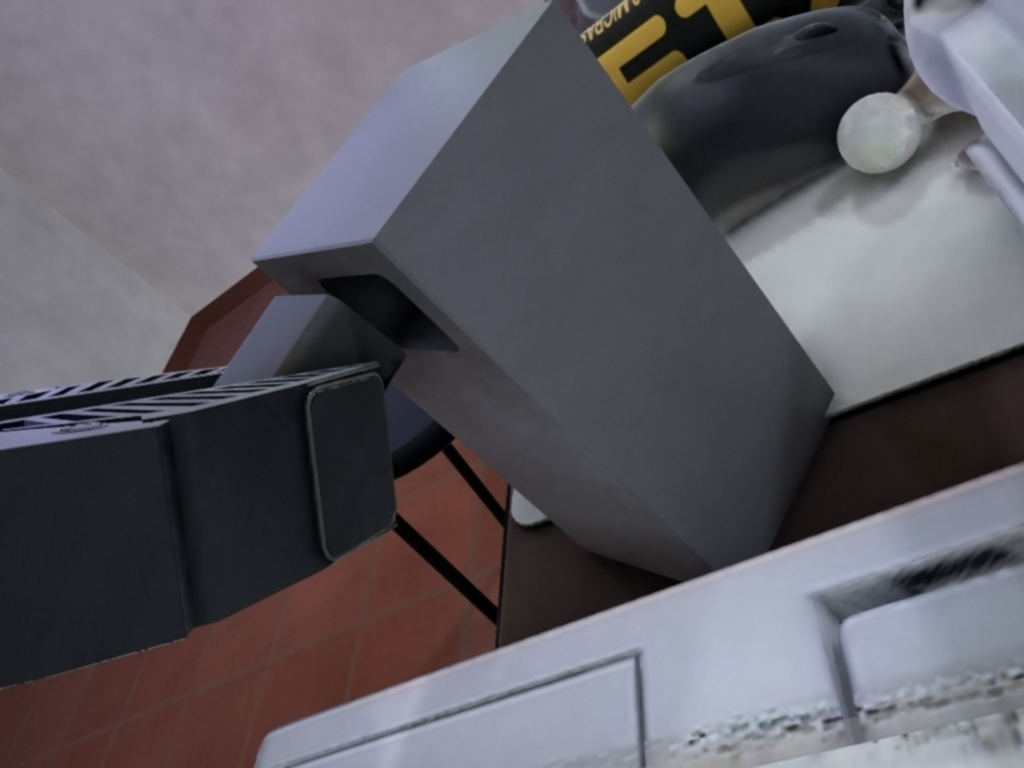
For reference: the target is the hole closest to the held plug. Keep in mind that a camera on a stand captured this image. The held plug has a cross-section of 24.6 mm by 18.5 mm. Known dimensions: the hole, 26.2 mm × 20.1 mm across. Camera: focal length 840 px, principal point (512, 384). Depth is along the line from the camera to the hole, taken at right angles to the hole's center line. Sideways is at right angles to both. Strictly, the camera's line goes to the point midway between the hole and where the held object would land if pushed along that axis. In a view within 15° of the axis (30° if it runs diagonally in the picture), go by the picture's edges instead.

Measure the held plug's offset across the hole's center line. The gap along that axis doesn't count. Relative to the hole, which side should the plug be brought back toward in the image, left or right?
Right
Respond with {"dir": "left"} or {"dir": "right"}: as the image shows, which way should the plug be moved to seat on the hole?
{"dir": "right"}
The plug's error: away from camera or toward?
Away from the camera.
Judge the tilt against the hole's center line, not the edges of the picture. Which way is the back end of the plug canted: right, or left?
It's canted right.
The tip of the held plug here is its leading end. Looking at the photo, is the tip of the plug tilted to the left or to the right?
To the left.
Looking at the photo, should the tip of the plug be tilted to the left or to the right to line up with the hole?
To the right.
